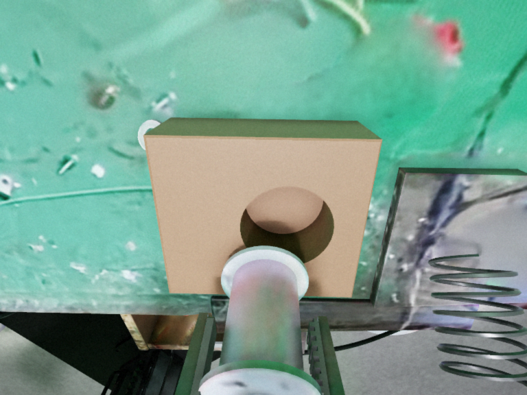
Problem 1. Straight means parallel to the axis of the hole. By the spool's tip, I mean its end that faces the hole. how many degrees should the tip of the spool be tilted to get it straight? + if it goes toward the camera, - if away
-5°

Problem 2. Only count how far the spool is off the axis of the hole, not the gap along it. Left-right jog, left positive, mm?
-11.2 mm

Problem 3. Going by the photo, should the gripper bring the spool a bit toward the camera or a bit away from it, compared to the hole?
A bit toward the camera, 25.1 mm.
